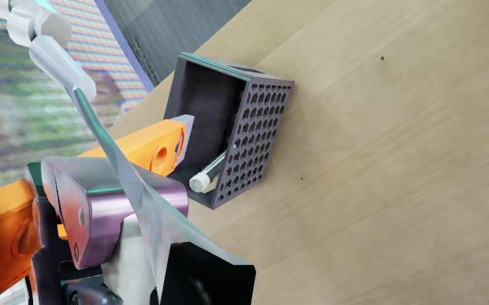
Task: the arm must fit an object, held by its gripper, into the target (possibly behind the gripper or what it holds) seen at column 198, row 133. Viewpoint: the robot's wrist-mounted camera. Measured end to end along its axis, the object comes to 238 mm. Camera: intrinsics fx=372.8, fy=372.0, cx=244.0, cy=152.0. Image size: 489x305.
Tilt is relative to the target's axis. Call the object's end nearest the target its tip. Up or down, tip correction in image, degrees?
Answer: Down 8.9°
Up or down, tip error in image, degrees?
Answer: Up 8.9°
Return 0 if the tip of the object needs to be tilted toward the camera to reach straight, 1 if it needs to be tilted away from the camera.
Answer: 0
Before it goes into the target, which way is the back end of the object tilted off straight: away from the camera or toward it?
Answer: The back end is tilted 8.5° toward the camera.
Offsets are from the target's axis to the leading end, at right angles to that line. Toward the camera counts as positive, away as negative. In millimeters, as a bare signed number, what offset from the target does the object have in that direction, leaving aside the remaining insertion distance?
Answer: 3
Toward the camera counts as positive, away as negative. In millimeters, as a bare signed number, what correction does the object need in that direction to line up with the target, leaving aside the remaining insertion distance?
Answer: -3
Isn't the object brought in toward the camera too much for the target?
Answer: Yes
